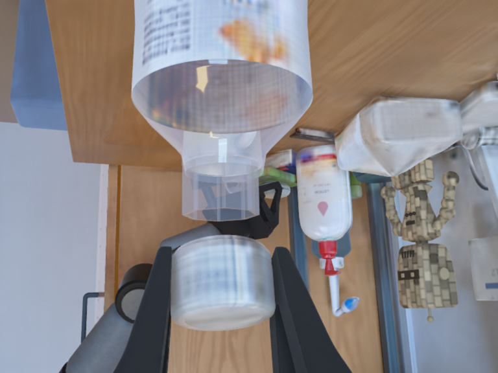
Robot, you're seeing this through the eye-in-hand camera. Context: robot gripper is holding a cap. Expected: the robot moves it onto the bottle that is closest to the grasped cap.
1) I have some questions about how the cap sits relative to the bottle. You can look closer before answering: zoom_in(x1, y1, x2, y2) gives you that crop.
zoom_in(110, 140, 300, 330)
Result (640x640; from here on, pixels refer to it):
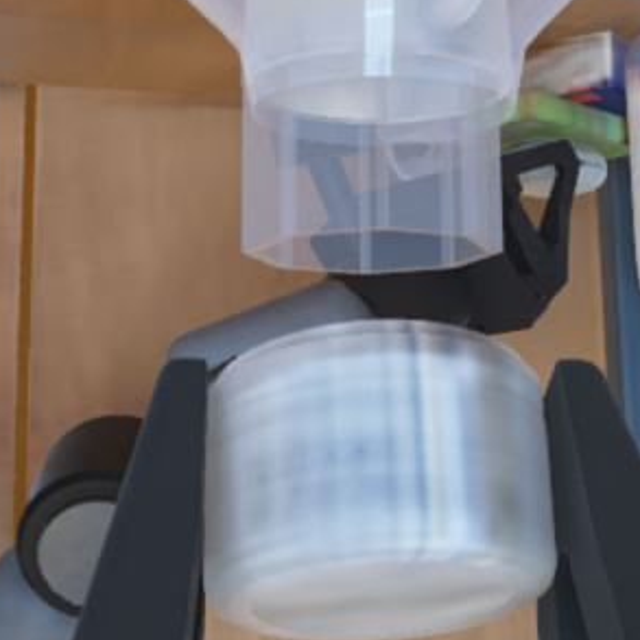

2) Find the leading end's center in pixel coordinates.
[371, 380]

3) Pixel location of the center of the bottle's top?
[373, 252]

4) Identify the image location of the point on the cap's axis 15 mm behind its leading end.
[380, 549]

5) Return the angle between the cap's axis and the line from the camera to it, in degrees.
67 degrees

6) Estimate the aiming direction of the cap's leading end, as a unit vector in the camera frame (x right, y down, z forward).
[-0.08, -0.86, 0.51]

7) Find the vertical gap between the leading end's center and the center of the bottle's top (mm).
12.5 mm

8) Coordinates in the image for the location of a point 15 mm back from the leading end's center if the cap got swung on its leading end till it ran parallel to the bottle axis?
[373, 557]

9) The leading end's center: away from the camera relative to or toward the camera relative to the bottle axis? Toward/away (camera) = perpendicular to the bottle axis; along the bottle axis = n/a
Toward

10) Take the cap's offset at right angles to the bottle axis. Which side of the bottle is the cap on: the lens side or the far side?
the lens side

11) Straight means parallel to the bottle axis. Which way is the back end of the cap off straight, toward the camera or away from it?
Toward the camera, by 17°.

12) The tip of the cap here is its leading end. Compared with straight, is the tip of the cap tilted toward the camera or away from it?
The tip is tilted 17° away from the camera.

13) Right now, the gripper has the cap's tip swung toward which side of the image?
Left

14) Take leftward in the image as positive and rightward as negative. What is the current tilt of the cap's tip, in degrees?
2°

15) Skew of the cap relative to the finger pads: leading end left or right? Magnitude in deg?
Left, 2 degrees
